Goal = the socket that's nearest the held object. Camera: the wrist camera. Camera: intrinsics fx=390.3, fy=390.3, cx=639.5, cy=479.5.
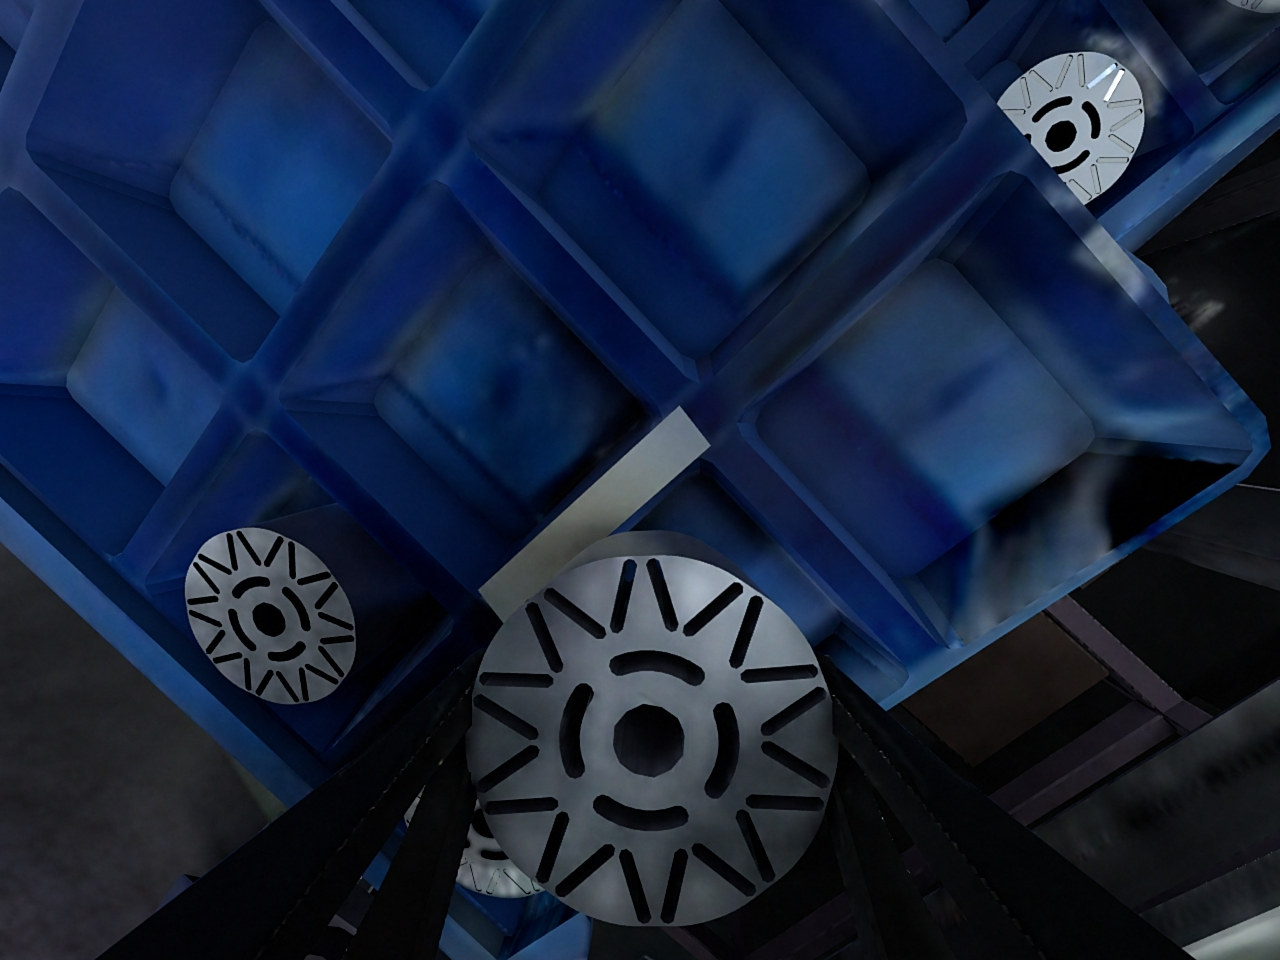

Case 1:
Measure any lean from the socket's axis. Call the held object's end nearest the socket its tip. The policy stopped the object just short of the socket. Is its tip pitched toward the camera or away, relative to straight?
Its tip is pitched away from the camera.

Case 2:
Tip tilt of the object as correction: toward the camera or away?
As correction, the tip should be tilted 11° toward the camera.

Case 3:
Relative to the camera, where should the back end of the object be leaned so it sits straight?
Away from the camera

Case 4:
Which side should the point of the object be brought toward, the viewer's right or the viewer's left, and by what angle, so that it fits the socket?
The viewer's right, 5°

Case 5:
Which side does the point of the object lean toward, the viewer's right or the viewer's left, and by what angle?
The viewer's left, 5°

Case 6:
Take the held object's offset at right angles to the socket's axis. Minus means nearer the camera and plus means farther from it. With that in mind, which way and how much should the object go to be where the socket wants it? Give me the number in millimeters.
+13.6 mm

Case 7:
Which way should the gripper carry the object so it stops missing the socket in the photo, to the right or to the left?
It should carry it to the right.

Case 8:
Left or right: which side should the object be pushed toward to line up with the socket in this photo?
right
